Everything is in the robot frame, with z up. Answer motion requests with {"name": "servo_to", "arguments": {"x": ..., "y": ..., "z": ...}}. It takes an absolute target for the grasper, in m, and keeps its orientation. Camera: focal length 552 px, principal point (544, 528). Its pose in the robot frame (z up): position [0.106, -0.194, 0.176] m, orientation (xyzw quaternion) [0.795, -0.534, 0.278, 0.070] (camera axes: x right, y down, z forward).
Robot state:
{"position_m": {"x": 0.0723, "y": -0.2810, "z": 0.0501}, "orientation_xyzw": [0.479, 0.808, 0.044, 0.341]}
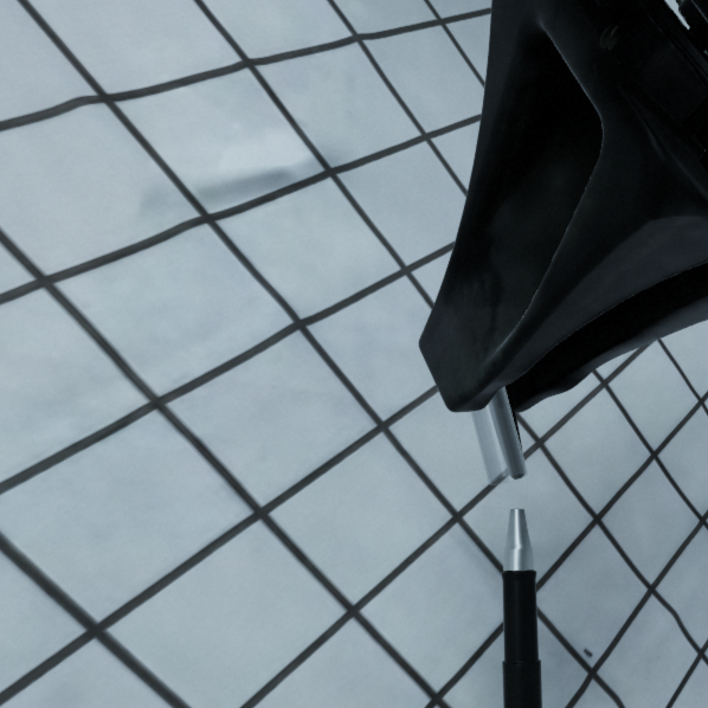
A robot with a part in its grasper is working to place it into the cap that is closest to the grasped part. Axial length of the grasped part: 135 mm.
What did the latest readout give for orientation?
[0.479, 0.808, 0.044, 0.341]
